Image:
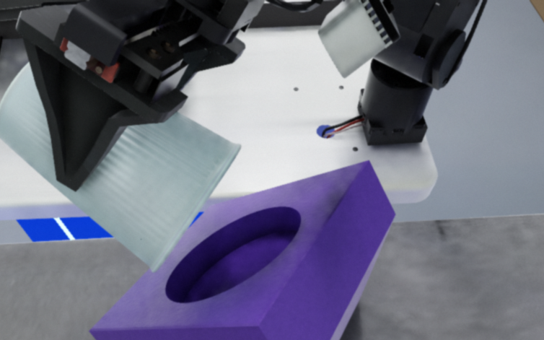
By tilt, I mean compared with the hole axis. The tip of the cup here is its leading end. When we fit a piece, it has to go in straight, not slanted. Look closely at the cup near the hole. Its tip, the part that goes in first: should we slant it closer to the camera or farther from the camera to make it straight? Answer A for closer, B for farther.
B
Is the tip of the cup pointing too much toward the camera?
Yes
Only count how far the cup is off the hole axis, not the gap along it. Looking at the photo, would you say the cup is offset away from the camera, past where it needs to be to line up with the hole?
No
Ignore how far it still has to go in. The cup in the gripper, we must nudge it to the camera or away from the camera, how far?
Away from the camera, 6.9 mm.
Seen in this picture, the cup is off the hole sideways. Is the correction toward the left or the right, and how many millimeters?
Toward the right, 2.7 mm
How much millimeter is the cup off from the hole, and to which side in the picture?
2.7 mm to the left
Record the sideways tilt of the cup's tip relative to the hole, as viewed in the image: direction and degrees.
Right, 23°
